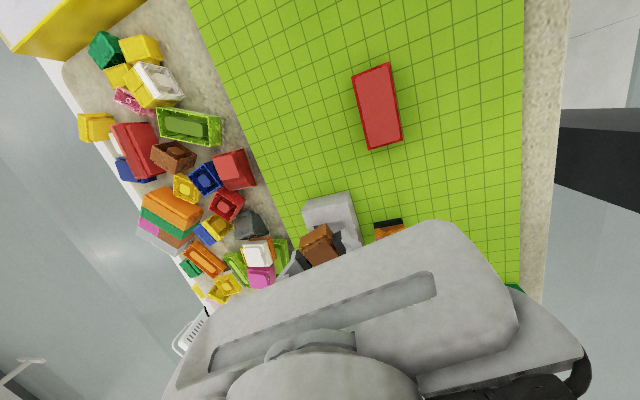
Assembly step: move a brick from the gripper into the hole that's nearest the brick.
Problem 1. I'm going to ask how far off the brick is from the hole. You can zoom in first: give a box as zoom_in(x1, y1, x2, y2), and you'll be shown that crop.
zoom_in(280, 190, 380, 290)
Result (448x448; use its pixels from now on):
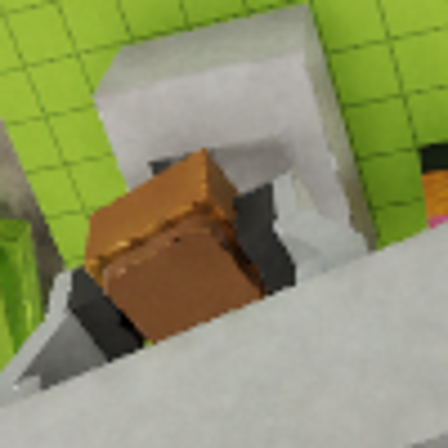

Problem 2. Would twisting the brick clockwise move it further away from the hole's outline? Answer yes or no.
No

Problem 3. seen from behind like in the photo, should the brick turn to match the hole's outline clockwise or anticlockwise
clockwise

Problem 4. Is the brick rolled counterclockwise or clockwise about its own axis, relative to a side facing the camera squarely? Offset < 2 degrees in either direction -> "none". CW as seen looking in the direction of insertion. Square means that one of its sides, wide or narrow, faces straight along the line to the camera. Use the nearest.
counterclockwise

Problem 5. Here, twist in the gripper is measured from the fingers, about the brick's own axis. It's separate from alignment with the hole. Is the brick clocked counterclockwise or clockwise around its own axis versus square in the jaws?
counterclockwise

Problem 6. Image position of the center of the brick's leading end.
(184, 229)

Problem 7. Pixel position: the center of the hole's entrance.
(233, 207)

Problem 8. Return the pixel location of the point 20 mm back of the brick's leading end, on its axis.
(186, 285)

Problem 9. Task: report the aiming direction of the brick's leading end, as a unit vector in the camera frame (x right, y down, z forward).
[-0.01, -0.41, 0.91]

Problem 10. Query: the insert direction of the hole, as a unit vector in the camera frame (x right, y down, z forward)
[0.18, -0.39, 0.90]

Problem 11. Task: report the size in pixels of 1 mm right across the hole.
4.1

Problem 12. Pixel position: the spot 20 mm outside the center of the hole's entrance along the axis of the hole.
(222, 257)

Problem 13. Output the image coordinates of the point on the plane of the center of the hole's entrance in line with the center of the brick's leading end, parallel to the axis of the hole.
(194, 197)
